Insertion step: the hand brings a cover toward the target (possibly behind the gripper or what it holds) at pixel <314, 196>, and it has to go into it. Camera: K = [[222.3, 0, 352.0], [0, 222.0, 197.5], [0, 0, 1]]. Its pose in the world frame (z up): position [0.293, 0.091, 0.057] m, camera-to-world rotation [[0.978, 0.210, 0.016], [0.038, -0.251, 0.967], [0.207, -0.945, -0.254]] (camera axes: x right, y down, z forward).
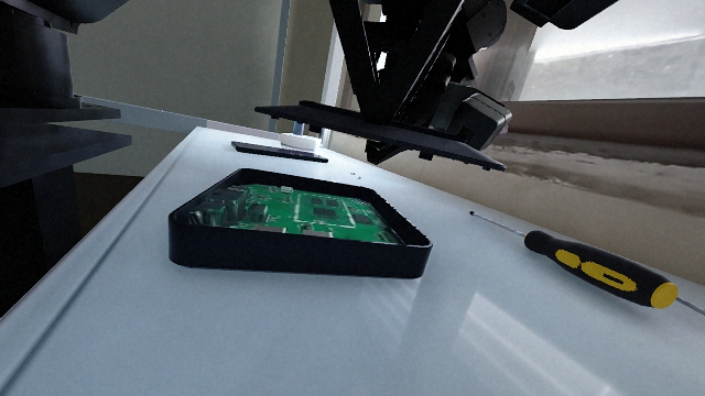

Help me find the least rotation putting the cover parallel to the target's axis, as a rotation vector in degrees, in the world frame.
[-2, -1, 0]

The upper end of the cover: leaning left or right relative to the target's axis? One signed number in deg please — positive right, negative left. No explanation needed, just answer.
1

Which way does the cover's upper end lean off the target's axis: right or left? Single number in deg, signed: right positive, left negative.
1

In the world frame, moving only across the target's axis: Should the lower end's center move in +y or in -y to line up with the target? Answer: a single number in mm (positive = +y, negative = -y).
-9.3

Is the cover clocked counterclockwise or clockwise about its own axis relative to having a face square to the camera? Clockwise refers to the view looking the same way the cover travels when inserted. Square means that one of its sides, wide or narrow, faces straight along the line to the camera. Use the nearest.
clockwise

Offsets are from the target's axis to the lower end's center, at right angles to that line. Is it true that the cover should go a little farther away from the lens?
No

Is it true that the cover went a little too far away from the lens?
Yes

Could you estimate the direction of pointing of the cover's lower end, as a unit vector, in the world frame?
[-0.02, 0.03, -1.00]

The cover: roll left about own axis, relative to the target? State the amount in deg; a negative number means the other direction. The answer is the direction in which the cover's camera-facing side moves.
23

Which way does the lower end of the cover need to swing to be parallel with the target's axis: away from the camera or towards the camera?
towards

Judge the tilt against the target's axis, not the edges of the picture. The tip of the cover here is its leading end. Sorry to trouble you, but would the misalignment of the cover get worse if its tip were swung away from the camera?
Yes

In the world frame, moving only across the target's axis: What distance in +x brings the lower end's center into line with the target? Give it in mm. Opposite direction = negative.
-31.8
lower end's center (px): (378, 144)
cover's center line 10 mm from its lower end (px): (382, 127)
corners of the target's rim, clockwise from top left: (161, 221), (242, 167), (370, 188), (438, 247)
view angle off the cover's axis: 88°
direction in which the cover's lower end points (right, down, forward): [-0.22, 0.93, 0.28]
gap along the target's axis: 39.2 mm
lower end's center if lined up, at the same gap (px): (325, 132)
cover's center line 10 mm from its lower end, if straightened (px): (382, 127)
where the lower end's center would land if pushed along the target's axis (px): (364, 203)
